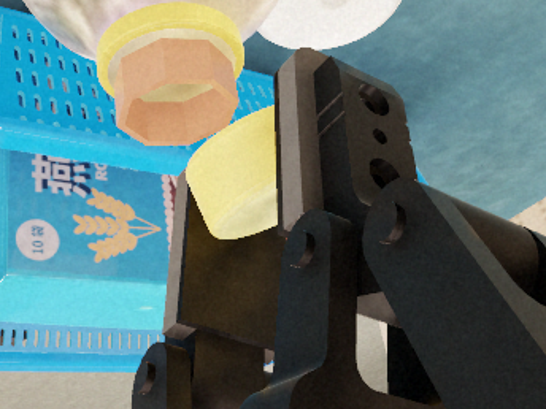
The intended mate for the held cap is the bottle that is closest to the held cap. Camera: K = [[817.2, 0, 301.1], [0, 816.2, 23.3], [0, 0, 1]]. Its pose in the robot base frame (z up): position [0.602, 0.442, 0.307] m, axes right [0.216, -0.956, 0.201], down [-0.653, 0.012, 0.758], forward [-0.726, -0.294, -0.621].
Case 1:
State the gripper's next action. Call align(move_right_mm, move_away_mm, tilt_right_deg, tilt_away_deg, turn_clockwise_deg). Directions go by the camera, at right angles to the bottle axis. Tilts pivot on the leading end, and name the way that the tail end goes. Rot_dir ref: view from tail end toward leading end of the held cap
align(-13.6, 0.6, -15, -11, 0)
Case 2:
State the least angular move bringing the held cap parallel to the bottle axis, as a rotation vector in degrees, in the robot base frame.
[-17, 7, 0]
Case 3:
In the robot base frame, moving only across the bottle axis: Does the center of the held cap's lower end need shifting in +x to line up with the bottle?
no
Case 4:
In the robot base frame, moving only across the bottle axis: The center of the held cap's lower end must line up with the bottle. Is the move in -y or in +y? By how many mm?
+y, 13.1 mm
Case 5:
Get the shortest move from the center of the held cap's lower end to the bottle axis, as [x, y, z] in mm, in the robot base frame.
[-3.6, 13.1, 0.0]
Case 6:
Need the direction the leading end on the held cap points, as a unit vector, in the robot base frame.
[0.13, 0.30, -0.95]
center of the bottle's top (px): (178, 113)
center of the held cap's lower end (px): (254, 138)
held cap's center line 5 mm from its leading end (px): (265, 161)
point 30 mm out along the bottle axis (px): (196, 256)
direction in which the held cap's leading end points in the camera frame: [-0.45, -0.80, 0.41]
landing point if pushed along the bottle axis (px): (246, 100)
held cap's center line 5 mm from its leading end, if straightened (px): (258, 161)
